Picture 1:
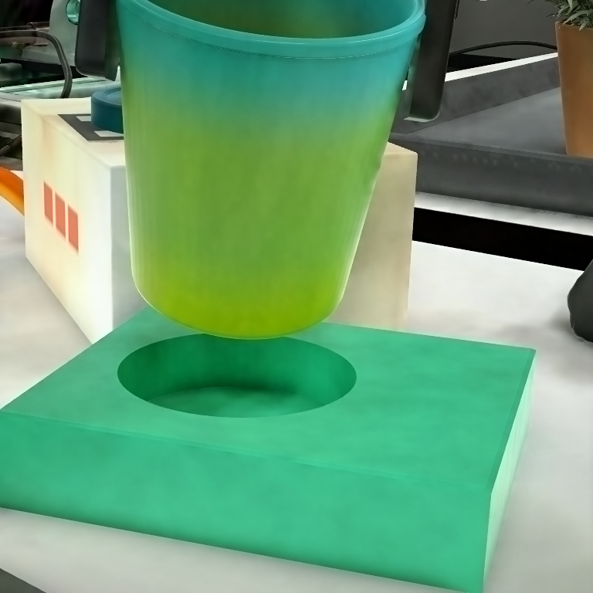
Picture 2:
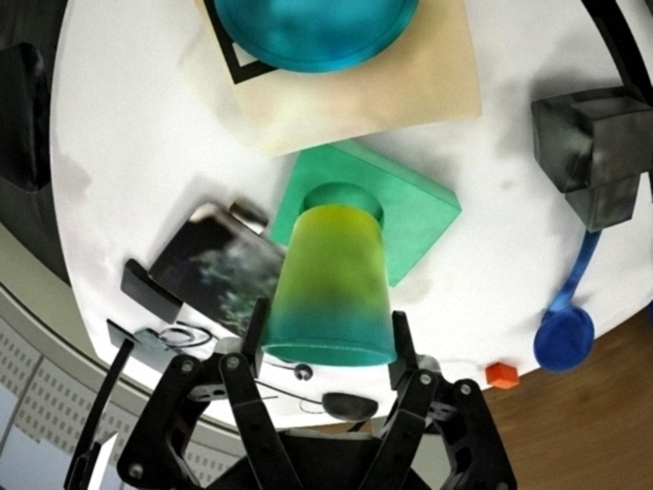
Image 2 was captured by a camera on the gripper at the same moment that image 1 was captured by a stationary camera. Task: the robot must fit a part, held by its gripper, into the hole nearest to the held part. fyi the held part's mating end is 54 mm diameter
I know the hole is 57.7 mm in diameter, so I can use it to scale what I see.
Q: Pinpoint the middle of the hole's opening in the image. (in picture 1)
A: x=237, y=370

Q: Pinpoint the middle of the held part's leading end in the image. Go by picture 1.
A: x=238, y=282

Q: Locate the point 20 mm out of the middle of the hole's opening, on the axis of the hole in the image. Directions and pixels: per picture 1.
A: x=239, y=292

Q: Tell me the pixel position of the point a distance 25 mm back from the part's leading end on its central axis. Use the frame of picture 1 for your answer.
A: x=248, y=191

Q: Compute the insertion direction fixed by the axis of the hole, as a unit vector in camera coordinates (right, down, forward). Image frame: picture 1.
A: [-0.04, 0.96, 0.29]

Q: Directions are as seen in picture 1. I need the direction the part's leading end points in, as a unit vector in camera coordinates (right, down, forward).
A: [-0.12, 0.83, 0.55]

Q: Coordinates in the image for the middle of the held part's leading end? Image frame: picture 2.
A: x=337, y=229

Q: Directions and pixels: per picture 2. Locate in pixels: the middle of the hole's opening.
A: x=341, y=219

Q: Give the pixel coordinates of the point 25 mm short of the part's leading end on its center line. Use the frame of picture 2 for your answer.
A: x=335, y=267

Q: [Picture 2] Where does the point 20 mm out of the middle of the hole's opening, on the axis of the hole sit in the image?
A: x=337, y=238

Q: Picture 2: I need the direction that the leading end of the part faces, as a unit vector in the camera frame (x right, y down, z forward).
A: [0.08, -0.85, 0.51]

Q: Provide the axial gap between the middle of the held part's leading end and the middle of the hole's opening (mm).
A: 20.3

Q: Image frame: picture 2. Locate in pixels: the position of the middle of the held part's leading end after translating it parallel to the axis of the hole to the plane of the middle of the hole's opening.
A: x=341, y=210

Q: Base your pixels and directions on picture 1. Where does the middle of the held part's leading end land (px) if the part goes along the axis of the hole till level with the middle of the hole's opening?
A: x=236, y=360

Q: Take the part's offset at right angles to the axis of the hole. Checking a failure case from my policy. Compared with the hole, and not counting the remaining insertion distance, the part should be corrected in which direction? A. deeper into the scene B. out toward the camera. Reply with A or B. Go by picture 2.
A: A

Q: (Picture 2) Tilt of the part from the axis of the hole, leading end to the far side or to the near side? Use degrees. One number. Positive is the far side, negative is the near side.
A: -16

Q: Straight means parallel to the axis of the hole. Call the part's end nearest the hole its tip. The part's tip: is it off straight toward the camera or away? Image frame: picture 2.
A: Toward, by 16°.

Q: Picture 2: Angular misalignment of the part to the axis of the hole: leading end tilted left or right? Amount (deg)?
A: 5° left

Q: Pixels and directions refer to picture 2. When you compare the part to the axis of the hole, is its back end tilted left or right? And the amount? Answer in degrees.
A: 5° right

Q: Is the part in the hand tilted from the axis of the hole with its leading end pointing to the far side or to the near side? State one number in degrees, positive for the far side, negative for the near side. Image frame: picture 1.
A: +16

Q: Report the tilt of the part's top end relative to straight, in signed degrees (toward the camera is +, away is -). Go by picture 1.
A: +16°

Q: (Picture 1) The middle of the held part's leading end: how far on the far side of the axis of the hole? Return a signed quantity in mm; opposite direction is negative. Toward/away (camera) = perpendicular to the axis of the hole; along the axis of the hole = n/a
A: +7.4

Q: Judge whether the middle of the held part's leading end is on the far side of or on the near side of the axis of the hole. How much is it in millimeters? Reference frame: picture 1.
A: 7.4 mm to the far side
